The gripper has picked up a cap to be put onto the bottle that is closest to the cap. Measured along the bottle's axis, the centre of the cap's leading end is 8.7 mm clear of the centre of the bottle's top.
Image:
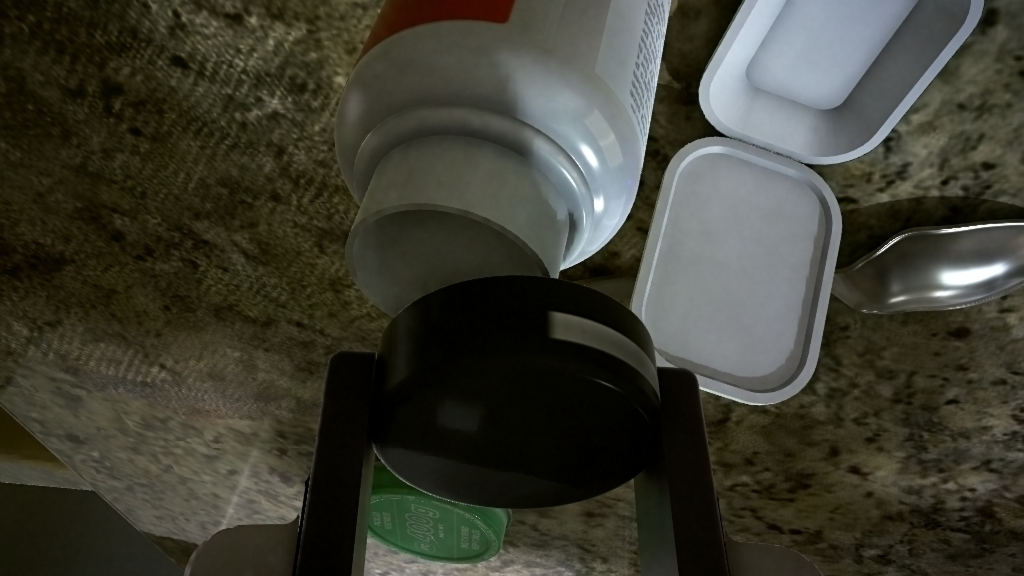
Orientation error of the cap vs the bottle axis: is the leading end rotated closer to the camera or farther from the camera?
farther
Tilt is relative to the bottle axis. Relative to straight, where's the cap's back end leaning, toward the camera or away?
It's leaning toward the camera.
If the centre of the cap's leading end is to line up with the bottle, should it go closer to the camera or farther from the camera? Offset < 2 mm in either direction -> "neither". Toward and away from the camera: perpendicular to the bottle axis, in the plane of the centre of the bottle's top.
closer
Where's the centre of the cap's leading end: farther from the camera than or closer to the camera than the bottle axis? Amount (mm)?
3 mm farther
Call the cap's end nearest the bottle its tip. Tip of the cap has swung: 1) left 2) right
1
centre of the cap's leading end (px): (516, 360)
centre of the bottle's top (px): (448, 278)
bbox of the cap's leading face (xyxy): [378, 272, 654, 431]
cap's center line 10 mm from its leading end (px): (516, 420)
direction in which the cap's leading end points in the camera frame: [0.00, -0.78, 0.63]
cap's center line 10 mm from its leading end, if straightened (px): (501, 419)
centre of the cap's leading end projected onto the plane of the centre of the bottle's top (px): (527, 313)
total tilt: 11°
